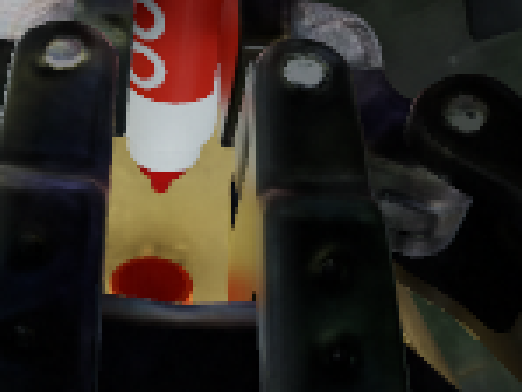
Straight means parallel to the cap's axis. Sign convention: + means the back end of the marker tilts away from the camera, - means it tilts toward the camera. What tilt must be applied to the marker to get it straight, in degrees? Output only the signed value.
+7
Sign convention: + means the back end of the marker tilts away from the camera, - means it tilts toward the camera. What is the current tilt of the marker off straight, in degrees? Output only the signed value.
-7
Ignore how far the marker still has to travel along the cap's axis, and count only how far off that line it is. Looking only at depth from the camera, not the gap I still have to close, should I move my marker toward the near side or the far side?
Toward the far side.
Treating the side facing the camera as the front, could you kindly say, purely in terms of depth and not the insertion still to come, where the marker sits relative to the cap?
In front of it
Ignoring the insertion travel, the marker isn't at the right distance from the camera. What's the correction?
Move it farther from the camera.
